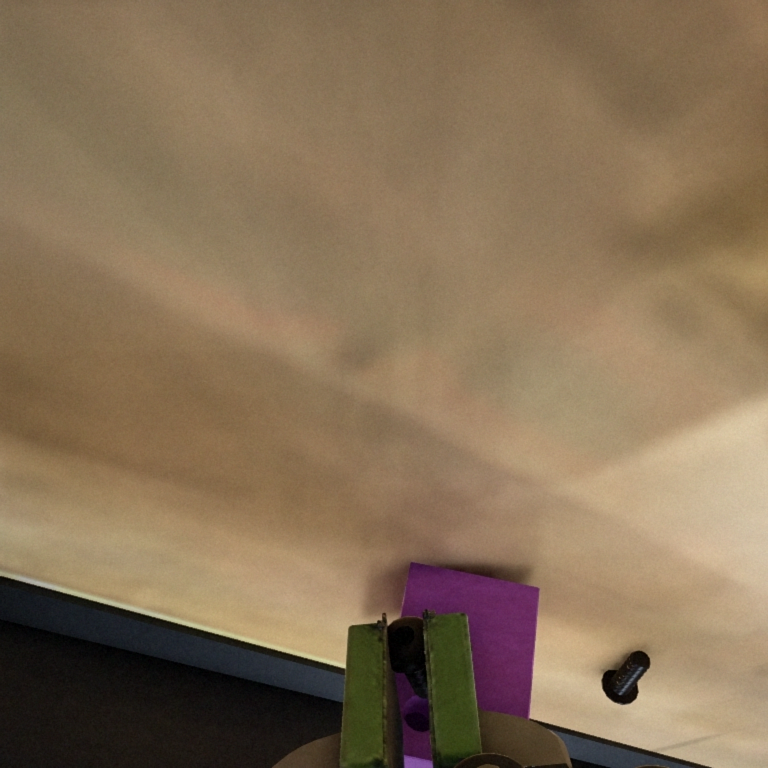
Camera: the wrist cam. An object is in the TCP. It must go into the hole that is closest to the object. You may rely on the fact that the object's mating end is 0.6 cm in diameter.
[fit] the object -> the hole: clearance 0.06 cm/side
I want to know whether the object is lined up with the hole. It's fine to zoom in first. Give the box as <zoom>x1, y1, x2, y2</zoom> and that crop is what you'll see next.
<zoom>360, 590, 530, 760</zoom>
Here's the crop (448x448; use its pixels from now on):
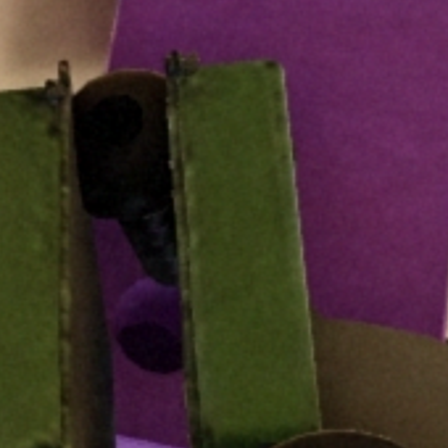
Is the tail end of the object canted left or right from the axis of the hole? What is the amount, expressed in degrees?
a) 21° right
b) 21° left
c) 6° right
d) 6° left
b
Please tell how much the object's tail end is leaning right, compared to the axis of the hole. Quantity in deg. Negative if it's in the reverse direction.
-21
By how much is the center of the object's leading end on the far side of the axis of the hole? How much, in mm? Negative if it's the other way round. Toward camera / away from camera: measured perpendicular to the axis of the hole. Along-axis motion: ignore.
+2
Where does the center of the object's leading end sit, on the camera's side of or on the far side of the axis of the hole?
Far side
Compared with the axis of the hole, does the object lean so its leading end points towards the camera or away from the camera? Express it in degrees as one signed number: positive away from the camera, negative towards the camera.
-1
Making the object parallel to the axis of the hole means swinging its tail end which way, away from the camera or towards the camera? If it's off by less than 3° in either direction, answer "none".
none
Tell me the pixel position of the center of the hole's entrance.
(161, 324)
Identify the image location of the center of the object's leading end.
(181, 253)
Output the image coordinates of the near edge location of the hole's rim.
(145, 370)
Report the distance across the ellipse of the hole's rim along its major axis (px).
99
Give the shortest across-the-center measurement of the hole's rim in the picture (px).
92
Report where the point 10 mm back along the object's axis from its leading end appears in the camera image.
(148, 188)
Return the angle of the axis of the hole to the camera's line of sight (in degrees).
18
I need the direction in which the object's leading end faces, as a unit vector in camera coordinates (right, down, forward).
[0.26, 0.69, 0.67]
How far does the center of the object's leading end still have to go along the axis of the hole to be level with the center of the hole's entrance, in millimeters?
9 mm
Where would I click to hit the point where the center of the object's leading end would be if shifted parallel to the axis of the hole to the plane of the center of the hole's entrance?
(168, 292)
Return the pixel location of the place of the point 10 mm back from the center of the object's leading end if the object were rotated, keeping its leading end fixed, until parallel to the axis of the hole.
(196, 206)
